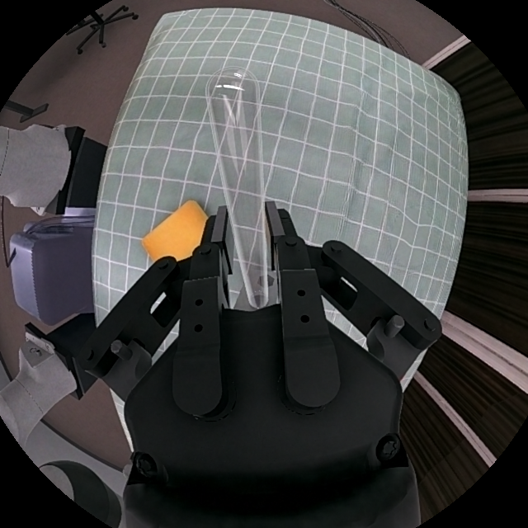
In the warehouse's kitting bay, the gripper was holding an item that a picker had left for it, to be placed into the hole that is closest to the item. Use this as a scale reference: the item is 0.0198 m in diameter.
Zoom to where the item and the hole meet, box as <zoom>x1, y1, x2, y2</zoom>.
<zoom>220, 230, 320, 330</zoom>
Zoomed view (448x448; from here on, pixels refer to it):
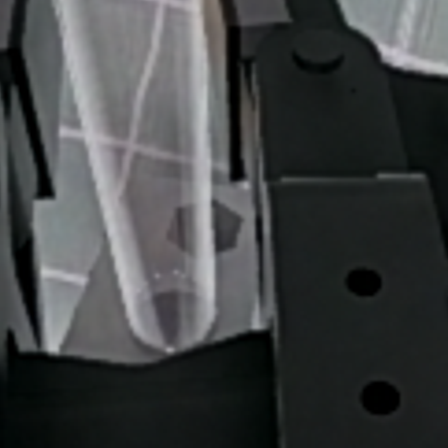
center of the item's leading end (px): (171, 311)
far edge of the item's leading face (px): (166, 272)
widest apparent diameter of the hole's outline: 88 px
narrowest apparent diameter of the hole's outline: 72 px
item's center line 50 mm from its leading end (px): (156, 202)
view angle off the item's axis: 23°
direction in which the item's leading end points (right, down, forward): [0.03, 0.54, 0.84]
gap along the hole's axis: 8 mm
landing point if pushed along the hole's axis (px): (174, 331)
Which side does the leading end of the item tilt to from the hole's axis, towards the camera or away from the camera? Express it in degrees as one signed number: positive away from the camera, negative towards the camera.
13
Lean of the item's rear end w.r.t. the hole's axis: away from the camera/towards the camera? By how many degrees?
towards, 13°
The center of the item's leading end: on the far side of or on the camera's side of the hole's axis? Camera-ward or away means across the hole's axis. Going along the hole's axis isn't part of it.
camera's side
